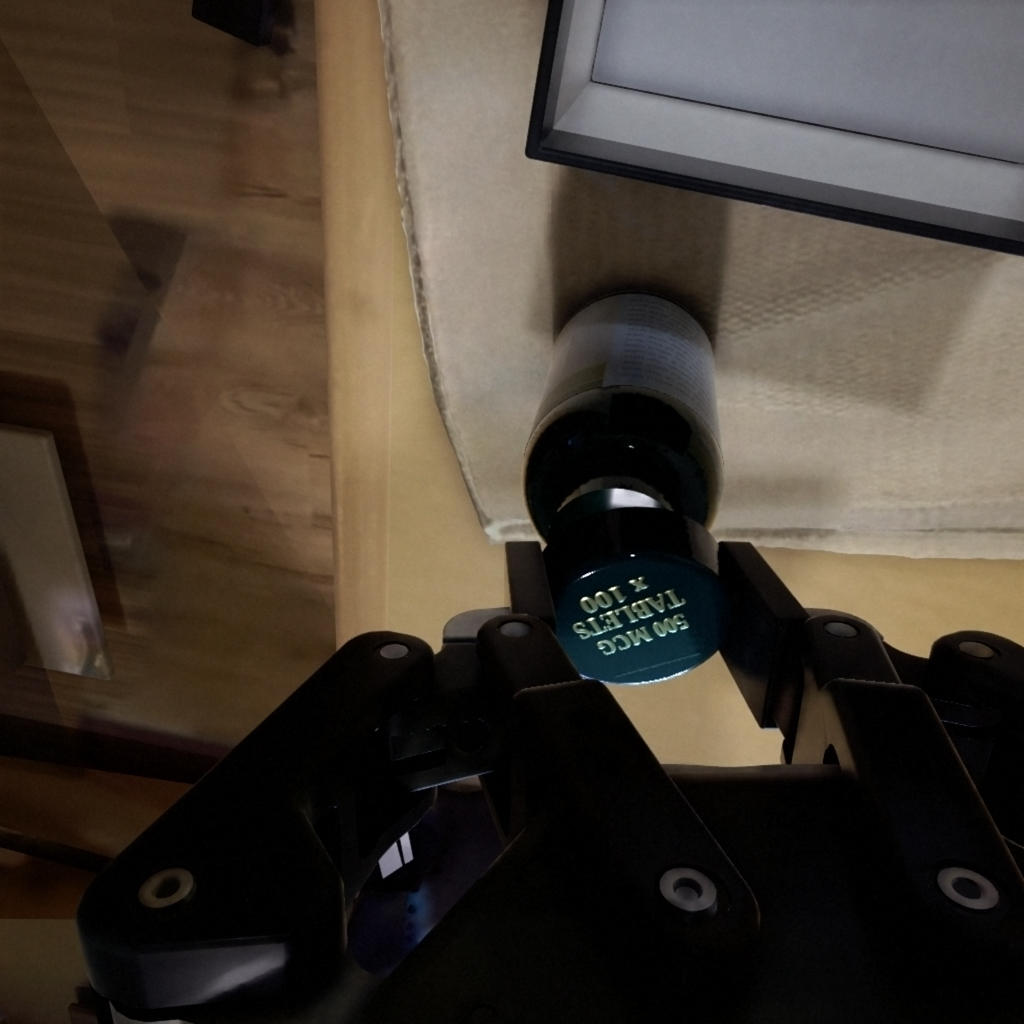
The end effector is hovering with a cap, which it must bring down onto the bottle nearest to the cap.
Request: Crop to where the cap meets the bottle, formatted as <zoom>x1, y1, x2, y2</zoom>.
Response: <zoom>530, 470, 810, 750</zoom>
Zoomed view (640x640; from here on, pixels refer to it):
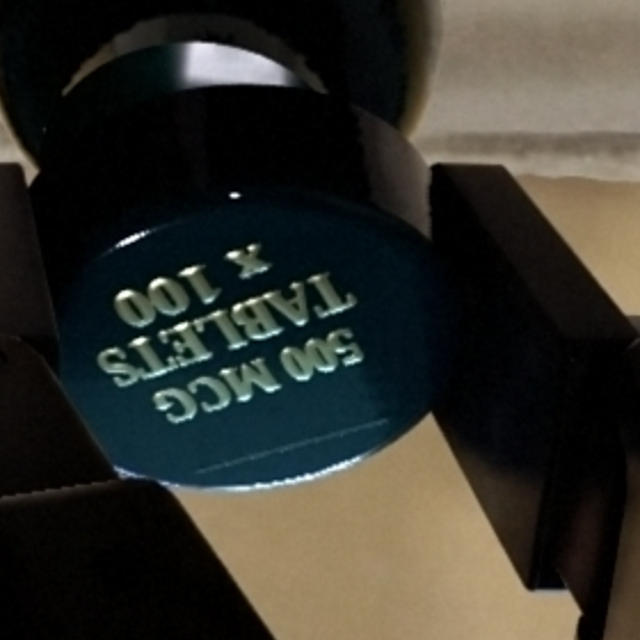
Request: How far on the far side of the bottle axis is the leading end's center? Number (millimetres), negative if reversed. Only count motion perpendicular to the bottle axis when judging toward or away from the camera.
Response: -0.1
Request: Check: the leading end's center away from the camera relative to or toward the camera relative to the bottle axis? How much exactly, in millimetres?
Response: 0.1 mm toward
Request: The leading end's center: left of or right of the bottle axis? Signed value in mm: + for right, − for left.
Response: 3.3
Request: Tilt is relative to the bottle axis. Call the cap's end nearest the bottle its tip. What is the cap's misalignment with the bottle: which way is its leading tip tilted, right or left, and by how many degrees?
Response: Left, 8 degrees
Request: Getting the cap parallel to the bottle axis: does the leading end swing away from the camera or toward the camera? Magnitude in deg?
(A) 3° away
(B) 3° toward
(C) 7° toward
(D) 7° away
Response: D
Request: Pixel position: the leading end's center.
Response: (224, 243)
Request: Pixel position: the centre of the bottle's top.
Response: (194, 175)
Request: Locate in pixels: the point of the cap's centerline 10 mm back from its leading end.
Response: (236, 323)
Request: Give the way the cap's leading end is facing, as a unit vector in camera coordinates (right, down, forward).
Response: [0.01, -0.65, 0.76]
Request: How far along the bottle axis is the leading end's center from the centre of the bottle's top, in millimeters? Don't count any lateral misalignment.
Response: 10.3 mm
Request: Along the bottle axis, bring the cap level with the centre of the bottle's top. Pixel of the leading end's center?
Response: (228, 177)
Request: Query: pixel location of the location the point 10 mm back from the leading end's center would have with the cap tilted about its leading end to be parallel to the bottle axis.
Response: (220, 313)
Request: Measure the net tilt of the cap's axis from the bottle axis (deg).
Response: 11
